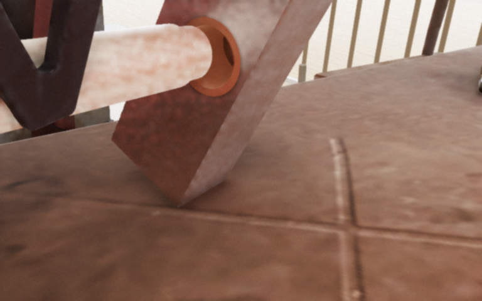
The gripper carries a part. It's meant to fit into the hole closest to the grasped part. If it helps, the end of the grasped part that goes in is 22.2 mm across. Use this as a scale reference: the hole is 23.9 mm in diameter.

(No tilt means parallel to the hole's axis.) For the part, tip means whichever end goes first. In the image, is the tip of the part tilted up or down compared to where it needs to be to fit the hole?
down
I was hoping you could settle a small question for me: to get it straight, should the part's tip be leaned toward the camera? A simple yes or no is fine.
No
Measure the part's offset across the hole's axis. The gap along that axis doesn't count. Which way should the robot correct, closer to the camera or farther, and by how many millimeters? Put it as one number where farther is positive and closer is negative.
+1.2 mm
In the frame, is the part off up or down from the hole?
up
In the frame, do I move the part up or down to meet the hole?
down
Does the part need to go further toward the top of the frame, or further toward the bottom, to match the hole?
Further toward the bottom
